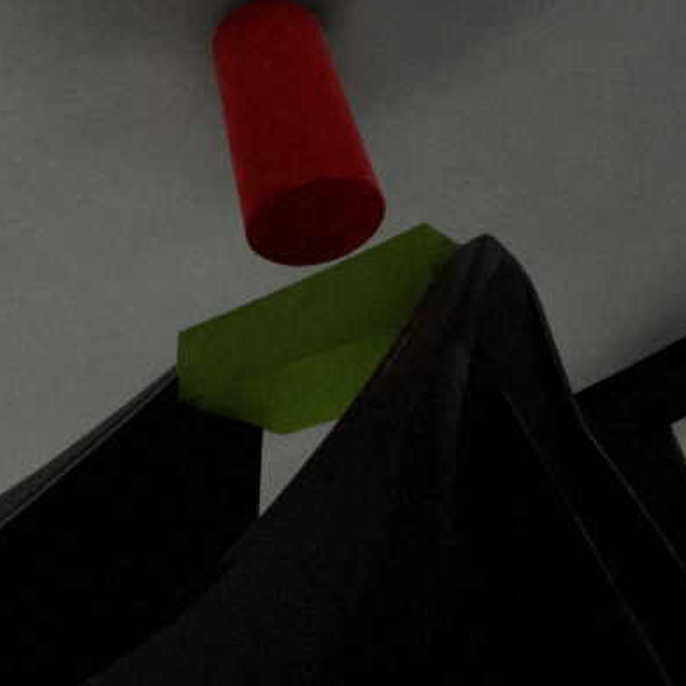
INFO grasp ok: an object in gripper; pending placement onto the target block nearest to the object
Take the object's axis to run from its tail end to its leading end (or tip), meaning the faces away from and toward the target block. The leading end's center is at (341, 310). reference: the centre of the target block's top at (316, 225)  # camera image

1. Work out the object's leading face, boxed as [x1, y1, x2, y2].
[177, 220, 516, 371]

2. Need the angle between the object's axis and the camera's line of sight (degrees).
64

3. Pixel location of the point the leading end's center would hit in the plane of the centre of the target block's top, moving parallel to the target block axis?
(319, 231)

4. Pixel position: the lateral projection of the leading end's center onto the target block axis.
(338, 304)

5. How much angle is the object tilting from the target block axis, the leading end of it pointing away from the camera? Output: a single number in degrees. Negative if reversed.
-4

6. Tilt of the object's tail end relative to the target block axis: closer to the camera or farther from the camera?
Farther

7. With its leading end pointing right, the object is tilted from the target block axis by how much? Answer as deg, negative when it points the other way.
11

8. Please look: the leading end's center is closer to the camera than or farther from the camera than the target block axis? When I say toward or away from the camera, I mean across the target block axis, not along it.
Farther
